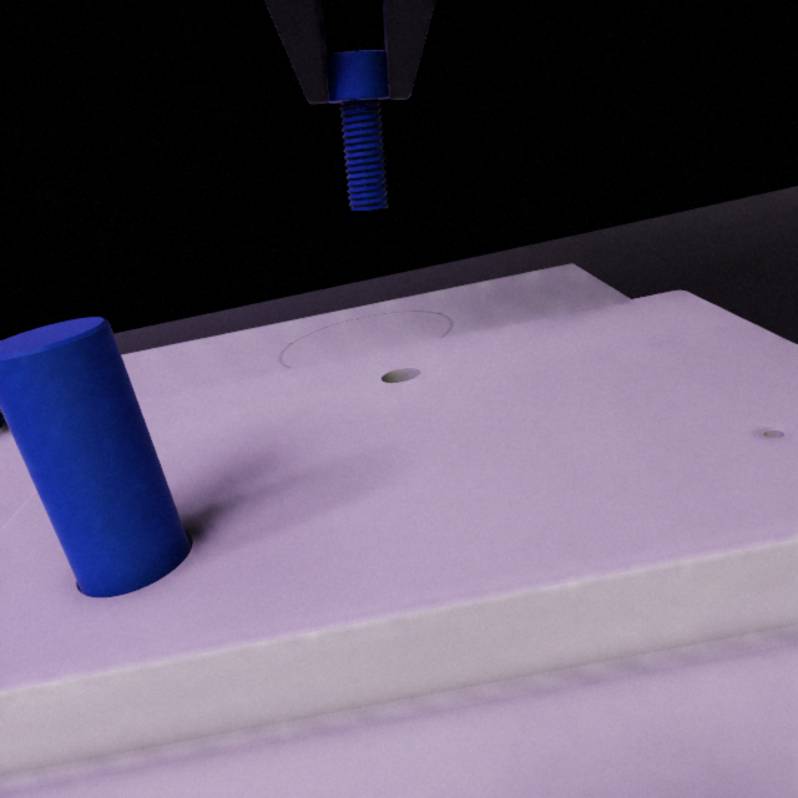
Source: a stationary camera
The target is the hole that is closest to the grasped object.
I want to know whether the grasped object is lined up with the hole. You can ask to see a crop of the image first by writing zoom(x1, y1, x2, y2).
zoom(130, 30, 560, 460)
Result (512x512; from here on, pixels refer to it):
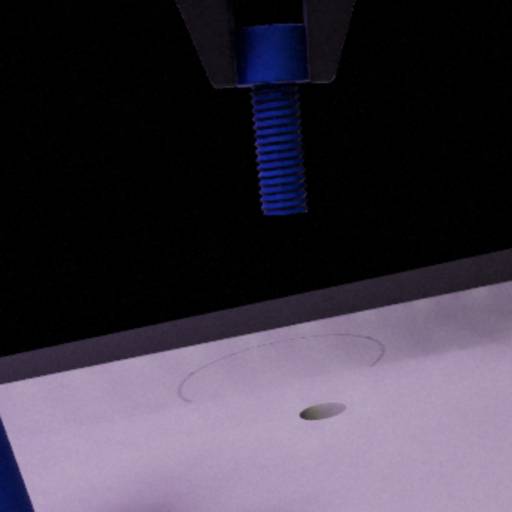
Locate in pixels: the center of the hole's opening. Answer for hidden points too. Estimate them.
[322, 410]
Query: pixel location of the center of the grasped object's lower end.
[285, 212]
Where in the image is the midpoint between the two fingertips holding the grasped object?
[266, 83]
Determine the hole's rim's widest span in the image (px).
47 px
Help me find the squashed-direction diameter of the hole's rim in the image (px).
15 px
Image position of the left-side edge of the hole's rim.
[299, 415]
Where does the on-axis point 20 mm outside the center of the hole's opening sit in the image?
[302, 308]
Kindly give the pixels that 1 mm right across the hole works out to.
5.2
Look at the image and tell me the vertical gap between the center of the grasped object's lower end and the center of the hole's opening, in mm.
37.6 mm
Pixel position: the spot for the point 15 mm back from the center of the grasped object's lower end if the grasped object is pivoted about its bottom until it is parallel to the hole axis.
[266, 120]
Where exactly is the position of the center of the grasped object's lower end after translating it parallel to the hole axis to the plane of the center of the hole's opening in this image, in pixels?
[326, 413]
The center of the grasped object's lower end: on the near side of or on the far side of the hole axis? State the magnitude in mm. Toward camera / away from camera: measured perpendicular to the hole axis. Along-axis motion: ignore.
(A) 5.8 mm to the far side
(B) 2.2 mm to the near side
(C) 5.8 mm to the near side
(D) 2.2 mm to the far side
B
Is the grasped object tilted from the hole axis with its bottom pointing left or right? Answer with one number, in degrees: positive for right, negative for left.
-7
